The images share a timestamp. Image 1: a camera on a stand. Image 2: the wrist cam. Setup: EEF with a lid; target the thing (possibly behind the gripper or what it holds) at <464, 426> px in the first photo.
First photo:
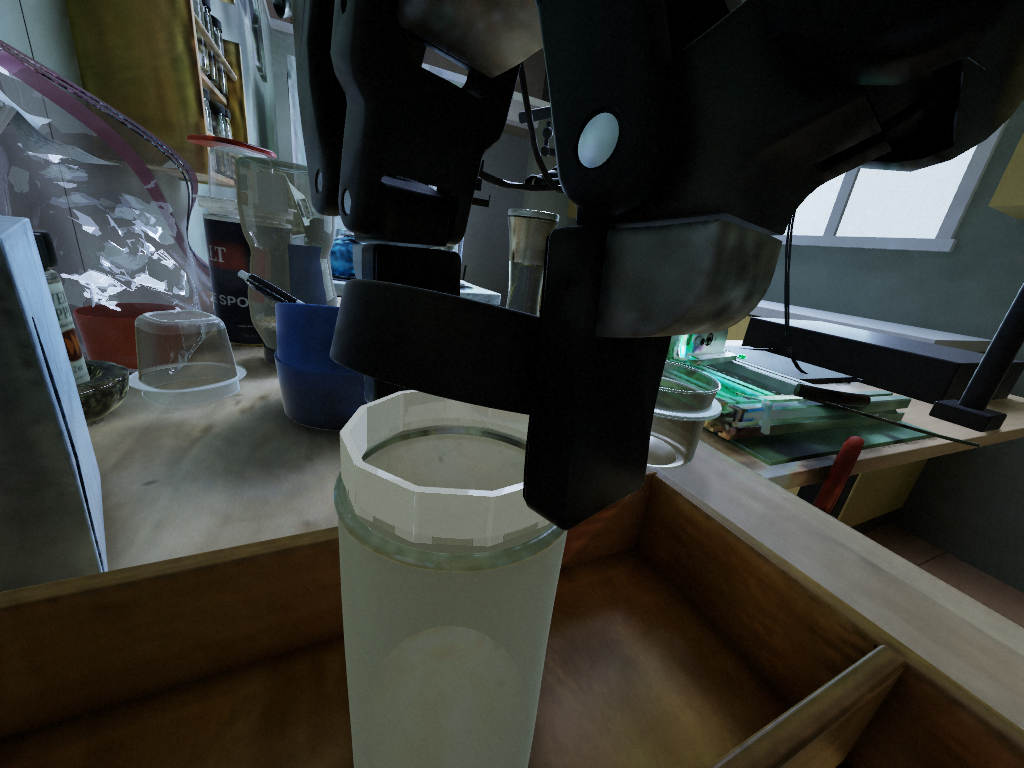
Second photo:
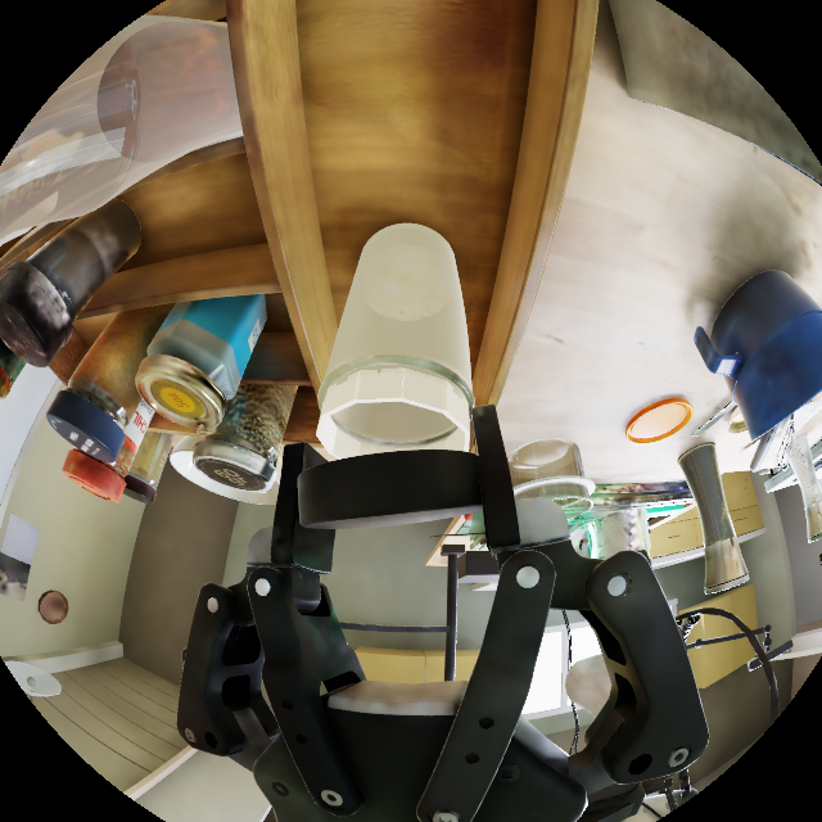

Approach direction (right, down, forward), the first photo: [-0.12, 0.94, 0.33]
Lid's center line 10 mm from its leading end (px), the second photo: (393, 509)
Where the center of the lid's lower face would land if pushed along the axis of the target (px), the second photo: (392, 445)
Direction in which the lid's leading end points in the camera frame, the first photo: [-0.23, 0.97, 0.10]
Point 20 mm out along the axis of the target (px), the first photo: (472, 327)
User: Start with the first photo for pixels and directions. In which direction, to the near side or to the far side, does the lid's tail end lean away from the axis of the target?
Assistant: Far side
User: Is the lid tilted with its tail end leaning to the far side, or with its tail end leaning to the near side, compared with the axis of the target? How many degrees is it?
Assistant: 13 deg to the far side
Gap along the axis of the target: 9 mm
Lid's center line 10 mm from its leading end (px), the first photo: (484, 332)
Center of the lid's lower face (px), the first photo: (472, 384)
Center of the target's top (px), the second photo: (392, 444)
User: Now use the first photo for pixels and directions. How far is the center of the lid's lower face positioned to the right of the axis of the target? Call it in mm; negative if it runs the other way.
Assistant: 1
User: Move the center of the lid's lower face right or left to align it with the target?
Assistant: Left
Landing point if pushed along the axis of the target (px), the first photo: (469, 426)
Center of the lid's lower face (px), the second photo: (390, 474)
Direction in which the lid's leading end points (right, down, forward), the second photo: [-0.11, -0.92, 0.38]
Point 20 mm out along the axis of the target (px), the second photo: (387, 511)
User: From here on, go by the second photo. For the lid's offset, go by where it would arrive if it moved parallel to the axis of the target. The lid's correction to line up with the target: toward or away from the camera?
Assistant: Toward
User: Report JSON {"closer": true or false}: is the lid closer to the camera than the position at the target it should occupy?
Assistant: {"closer": false}
